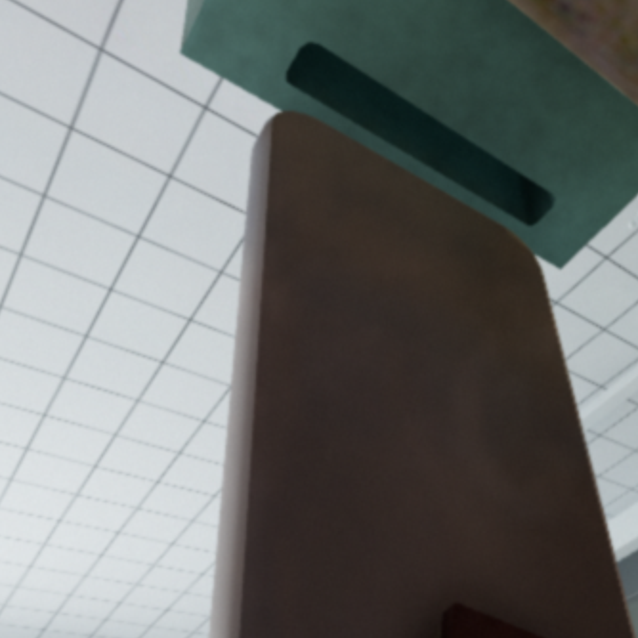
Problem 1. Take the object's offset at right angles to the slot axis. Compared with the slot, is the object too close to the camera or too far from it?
Too far

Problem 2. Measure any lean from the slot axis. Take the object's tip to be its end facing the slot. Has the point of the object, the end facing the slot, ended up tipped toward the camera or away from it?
Away from it

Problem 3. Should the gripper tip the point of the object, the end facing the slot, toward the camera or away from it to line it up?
Toward the camera

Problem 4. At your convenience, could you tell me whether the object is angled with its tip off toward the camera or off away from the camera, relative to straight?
Away

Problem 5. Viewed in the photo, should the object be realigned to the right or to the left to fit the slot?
Right

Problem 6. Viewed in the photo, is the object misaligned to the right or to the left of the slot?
Left
